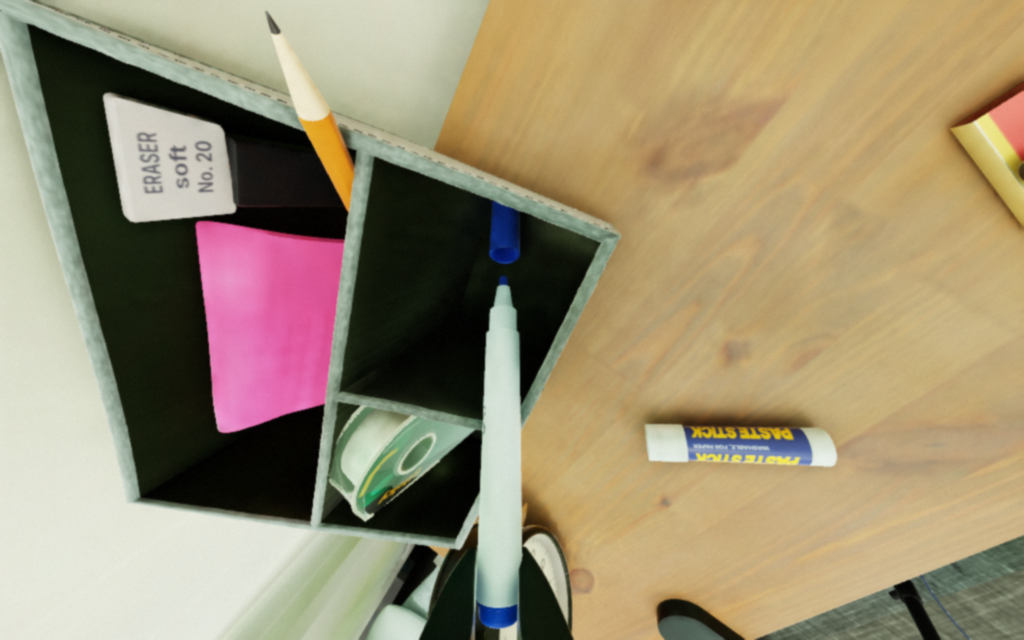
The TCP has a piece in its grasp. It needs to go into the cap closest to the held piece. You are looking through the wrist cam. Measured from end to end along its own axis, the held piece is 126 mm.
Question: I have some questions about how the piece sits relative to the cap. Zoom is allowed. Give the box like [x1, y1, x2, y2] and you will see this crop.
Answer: [450, 220, 580, 350]
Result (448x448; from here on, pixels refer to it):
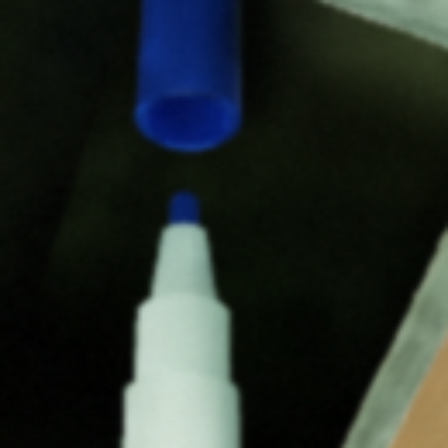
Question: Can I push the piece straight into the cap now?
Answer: Yes. It's lined up and straight, so push it straight in.
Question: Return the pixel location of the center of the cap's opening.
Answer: [188, 121]
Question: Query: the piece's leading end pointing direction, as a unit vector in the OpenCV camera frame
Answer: [0.00, -0.91, 0.40]
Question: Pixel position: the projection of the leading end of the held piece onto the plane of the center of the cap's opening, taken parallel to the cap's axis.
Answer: [186, 120]
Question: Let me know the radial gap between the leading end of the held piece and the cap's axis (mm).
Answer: 0.4 mm
